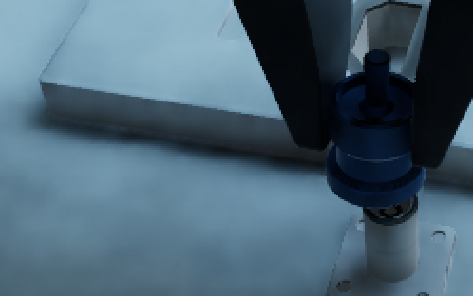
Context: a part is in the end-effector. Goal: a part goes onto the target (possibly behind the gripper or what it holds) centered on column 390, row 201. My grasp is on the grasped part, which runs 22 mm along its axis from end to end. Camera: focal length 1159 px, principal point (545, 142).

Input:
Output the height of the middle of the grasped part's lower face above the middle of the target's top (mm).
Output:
1.9 mm
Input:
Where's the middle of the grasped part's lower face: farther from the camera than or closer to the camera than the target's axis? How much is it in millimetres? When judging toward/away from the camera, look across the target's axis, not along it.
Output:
farther, 3.3 mm
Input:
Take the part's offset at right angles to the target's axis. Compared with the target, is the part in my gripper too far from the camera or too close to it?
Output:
It's too far from the camera.
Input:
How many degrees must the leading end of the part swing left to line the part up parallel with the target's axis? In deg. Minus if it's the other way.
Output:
-2.7
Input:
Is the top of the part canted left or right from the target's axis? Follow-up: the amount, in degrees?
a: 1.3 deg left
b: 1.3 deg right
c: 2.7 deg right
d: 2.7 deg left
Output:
c
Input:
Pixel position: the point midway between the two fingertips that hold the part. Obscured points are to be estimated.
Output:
(385, 143)
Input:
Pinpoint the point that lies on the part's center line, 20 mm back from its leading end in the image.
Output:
(376, 69)
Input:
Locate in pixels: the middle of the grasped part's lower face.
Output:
(375, 176)
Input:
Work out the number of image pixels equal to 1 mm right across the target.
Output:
6.7
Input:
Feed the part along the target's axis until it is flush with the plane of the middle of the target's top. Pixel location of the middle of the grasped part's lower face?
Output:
(376, 184)
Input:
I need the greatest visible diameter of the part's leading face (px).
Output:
99 px
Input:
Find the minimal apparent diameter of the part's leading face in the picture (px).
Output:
65 px
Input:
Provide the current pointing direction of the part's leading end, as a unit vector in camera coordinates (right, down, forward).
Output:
[-0.10, 0.76, 0.64]
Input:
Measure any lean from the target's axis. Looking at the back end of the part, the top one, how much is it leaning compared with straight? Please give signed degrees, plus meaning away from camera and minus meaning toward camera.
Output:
+7.4°
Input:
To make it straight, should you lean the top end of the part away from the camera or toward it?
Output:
toward
